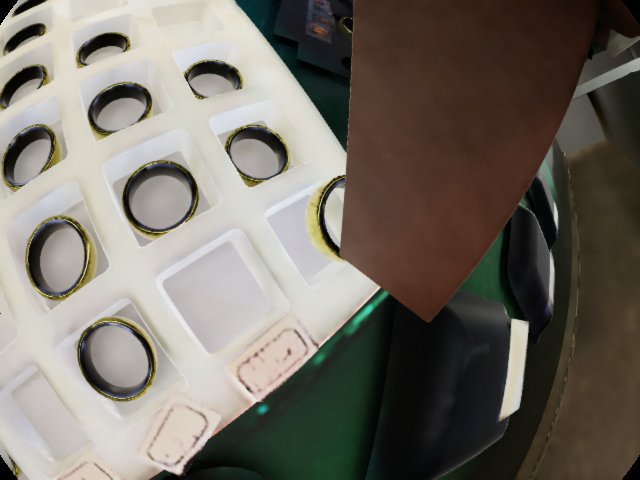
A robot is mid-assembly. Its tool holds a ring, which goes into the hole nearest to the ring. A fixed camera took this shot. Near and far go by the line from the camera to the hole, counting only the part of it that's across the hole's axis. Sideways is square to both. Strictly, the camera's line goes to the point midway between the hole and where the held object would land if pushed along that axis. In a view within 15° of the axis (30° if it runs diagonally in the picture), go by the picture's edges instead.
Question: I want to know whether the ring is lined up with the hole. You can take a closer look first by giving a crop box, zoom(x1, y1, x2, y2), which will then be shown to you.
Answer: zoom(240, 140, 410, 310)
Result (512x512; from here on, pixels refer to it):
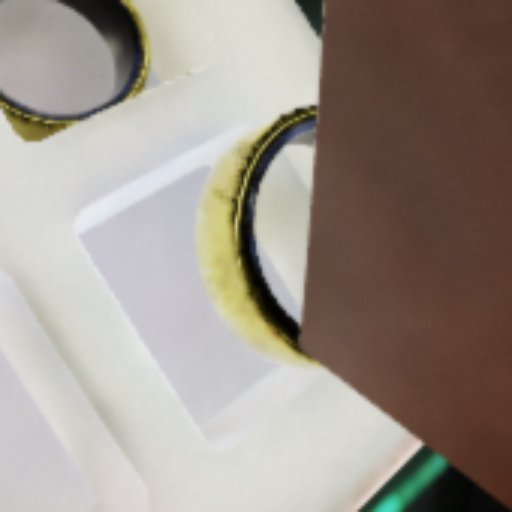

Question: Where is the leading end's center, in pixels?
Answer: (303,244)

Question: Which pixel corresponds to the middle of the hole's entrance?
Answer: (240,274)

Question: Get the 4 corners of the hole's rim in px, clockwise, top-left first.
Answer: (68,221), (260,117), (382,318), (217,456)

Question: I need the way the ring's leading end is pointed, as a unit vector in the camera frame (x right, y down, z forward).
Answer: [-0.50, 0.07, 0.86]

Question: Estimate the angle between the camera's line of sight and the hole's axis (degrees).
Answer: 33

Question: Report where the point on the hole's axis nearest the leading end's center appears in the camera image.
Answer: (303,244)

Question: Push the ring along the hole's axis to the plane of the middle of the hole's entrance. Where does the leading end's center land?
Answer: (241,273)

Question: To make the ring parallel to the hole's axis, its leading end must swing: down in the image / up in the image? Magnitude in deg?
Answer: 7 degrees down

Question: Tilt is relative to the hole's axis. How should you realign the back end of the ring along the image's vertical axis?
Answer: Tilt it up
